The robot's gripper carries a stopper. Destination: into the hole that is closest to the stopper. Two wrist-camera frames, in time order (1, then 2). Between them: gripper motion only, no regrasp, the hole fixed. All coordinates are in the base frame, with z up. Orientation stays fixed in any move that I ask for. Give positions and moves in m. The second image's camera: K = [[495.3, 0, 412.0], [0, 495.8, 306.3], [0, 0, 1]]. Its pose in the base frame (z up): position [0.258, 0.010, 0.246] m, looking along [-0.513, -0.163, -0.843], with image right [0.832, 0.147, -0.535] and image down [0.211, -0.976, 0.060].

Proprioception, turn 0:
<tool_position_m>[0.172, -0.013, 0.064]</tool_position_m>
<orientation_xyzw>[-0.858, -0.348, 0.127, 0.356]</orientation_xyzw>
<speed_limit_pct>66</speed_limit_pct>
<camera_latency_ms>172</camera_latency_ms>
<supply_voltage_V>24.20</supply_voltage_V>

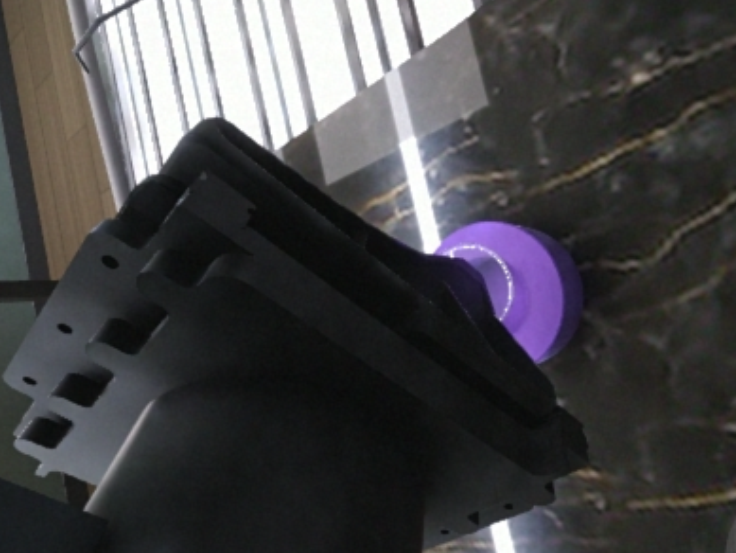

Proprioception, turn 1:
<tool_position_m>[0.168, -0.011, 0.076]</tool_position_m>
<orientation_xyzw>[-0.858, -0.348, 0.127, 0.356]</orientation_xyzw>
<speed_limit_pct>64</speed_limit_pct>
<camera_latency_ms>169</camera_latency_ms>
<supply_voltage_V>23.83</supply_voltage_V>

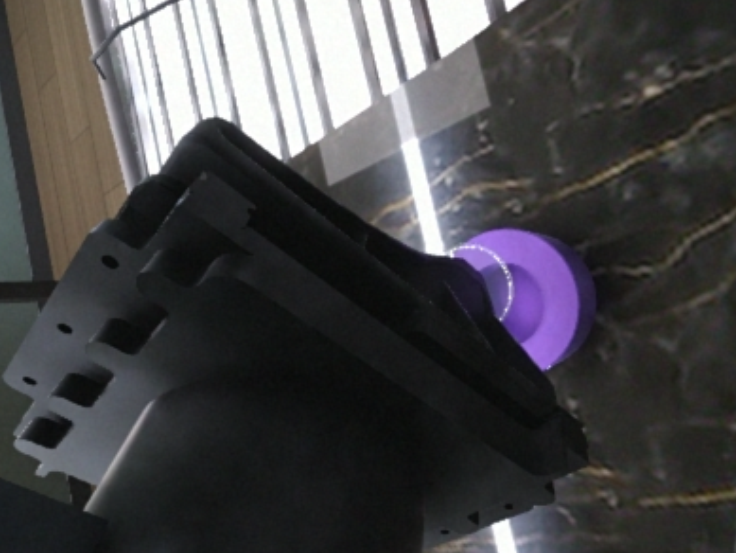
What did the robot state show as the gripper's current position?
[0.168, -0.011, 0.076]
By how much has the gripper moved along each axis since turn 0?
[-0.004, 0.002, 0.012]
